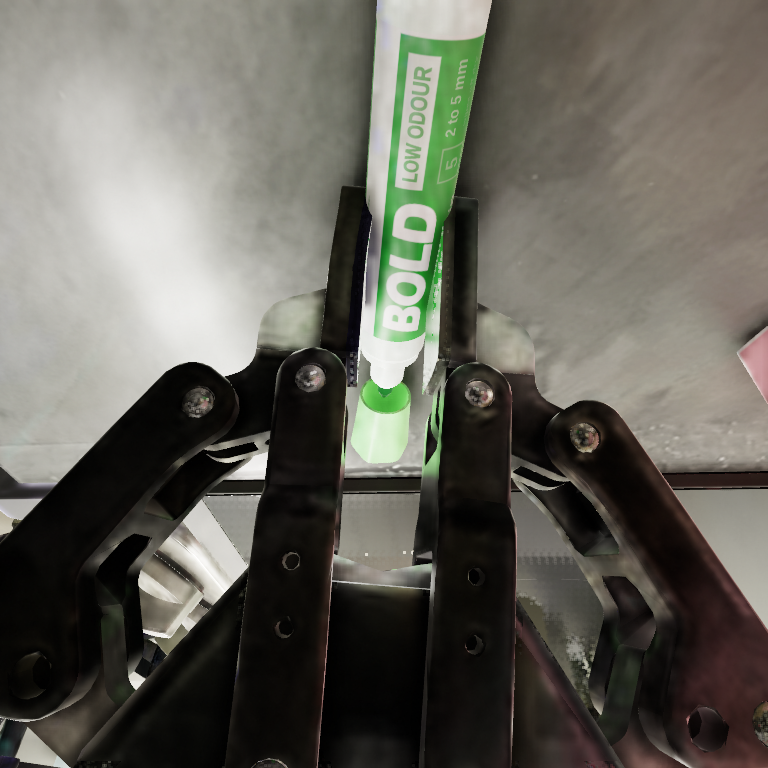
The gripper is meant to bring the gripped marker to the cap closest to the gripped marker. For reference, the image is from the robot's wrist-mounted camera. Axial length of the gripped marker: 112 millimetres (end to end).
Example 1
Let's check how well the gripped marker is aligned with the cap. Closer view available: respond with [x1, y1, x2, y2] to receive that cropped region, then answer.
[320, 330, 470, 480]
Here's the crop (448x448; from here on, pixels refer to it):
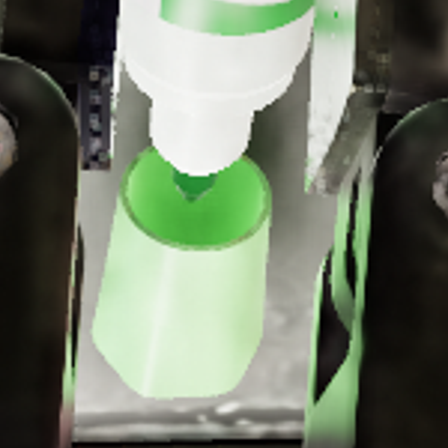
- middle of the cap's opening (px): [195, 193]
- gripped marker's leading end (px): [191, 196]
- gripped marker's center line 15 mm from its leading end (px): [205, 88]
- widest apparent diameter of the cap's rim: 138 px
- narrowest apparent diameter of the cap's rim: 103 px
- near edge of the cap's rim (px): [189, 246]
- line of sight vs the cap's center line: 42°
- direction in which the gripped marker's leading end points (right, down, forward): [-0.08, 0.67, 0.74]
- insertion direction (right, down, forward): [-0.08, 0.67, 0.73]
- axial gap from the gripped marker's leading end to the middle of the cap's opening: 1.6 mm
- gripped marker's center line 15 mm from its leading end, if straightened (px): [205, 88]
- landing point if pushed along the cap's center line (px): [190, 207]
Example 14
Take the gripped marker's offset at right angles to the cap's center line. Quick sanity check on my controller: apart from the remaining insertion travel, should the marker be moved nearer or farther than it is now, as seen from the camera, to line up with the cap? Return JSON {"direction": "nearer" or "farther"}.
{"direction": "farther"}
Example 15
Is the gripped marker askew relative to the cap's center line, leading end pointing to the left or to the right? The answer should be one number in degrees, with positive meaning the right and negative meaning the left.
0
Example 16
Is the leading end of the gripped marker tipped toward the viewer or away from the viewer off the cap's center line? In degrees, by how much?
0°
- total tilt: 0°
